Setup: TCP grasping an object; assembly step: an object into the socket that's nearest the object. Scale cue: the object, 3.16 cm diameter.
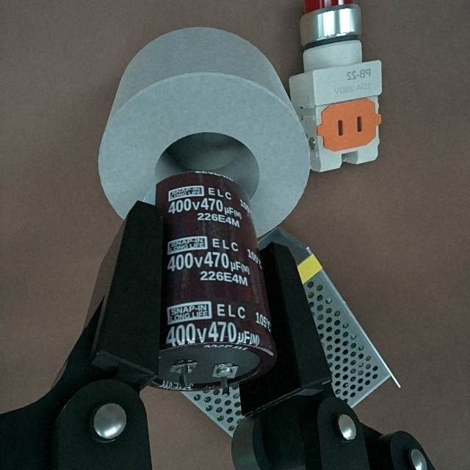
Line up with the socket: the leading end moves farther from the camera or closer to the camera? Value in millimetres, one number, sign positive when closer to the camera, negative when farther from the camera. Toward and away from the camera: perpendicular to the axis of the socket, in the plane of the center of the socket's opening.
-0.3
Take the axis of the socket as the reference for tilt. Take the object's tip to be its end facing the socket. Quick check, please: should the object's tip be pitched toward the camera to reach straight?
No
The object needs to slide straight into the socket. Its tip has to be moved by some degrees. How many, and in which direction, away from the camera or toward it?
7 degrees, away from the camera.
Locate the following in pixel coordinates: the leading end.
(197, 210)
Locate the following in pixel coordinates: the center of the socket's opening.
(207, 179)
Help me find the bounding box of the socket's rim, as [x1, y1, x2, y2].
[154, 132, 259, 219]
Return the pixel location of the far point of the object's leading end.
(199, 243)
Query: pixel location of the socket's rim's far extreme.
(209, 219)
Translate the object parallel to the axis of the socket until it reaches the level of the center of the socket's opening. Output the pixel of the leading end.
(195, 179)
